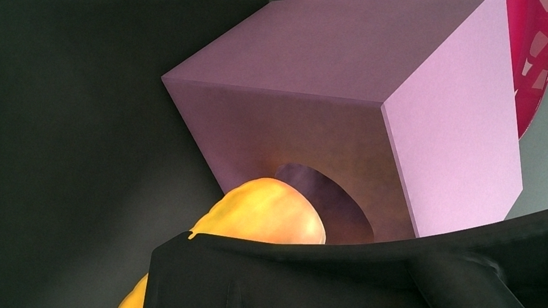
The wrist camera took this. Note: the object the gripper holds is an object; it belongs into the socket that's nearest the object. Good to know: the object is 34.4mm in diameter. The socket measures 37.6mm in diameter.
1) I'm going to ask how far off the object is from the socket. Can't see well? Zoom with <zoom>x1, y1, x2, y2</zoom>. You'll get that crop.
<zoom>200, 68, 440, 308</zoom>
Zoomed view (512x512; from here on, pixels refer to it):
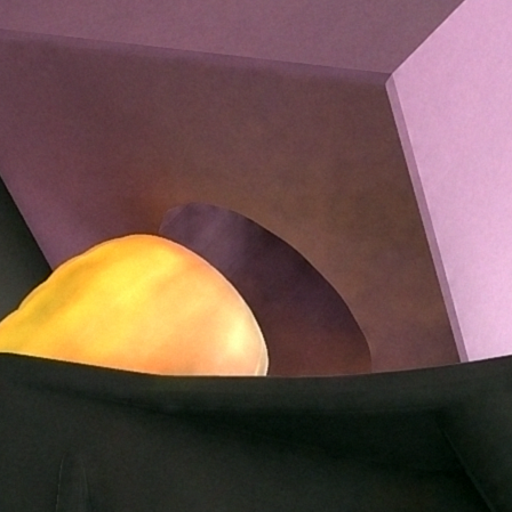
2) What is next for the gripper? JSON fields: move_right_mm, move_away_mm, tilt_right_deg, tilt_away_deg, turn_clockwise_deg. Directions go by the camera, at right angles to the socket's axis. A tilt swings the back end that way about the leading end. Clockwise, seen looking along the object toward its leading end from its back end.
{"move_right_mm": 6.7, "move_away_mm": 1.8, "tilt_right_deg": 1, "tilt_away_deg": -13, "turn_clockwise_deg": 0}
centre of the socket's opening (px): (258, 306)
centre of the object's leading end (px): (219, 278)
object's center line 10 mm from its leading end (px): (170, 328)
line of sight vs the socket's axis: 63 degrees
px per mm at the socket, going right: 7.1
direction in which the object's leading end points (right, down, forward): [0.69, -0.67, 0.26]
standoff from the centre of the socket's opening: 2.0 mm
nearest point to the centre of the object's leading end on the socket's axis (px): (250, 315)
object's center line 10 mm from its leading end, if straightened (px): (173, 325)
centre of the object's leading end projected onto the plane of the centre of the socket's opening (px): (227, 269)
